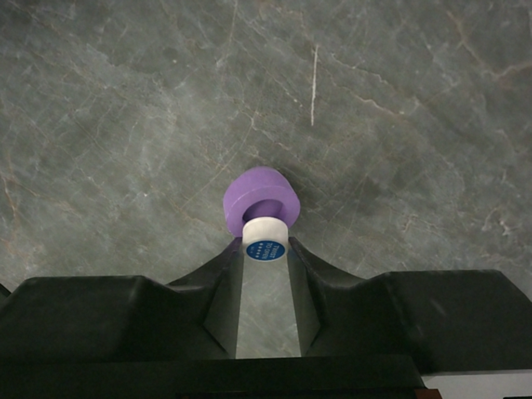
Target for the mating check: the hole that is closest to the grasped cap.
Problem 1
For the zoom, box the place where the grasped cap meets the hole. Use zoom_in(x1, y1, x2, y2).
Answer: zoom_in(200, 160, 310, 270)
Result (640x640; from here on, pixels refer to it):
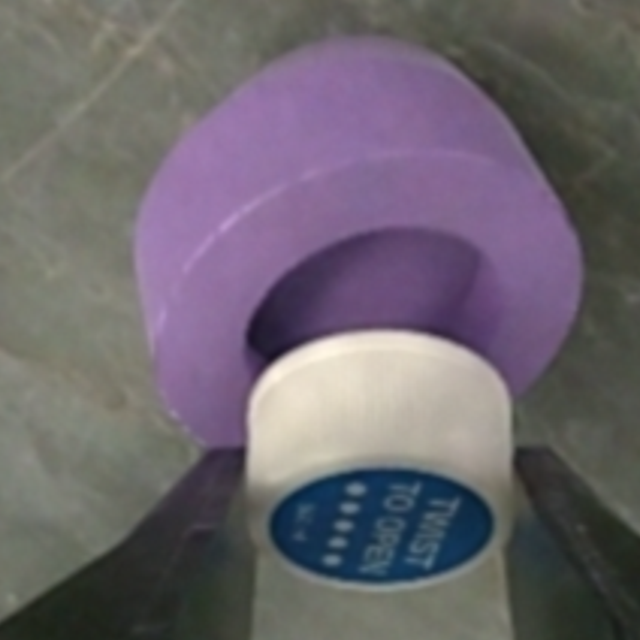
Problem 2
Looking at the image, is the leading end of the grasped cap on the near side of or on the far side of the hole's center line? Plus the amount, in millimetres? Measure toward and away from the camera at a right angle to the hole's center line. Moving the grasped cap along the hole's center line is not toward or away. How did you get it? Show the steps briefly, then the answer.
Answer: Leading end at (379, 412), hole at (377, 332)
Gap along the axis ≈ 8.7 mm
Pushed straight in, it lands at (360, 360)
Its miss has a component of 21.0 px to the far side
Scale that way ≈ 5.51 px/mm
Offset = 21.0 / 5.51 = 3.8 mm
So: 3.8 mm to the far side
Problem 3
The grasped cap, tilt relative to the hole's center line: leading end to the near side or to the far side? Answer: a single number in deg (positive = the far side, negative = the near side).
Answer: -2
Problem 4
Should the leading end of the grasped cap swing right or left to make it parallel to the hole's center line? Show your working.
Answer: Leading end at (379, 412)
10 mm back along its center line: (381, 485)
If it were straight, that would be at (403, 477)
The difference has a component of 23.6 px left
At about 8.89 px/mm, that's 23.6 / 8.89 = 2.7 mm
Its rear end leans asin(2.7 / 10) = 16° that way, so its leading end points right
So: Left
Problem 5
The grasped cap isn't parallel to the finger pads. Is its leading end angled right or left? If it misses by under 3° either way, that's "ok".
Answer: ok
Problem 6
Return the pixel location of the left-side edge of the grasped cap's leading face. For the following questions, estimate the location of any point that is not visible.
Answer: (255, 430)
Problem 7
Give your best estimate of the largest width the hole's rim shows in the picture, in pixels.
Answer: 271
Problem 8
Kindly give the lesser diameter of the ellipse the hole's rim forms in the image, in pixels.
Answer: 185
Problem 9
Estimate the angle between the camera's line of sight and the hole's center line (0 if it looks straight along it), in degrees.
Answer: 47
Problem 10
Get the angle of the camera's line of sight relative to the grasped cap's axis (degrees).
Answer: 55
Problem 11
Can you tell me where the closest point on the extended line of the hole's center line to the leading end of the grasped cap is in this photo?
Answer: (396, 383)
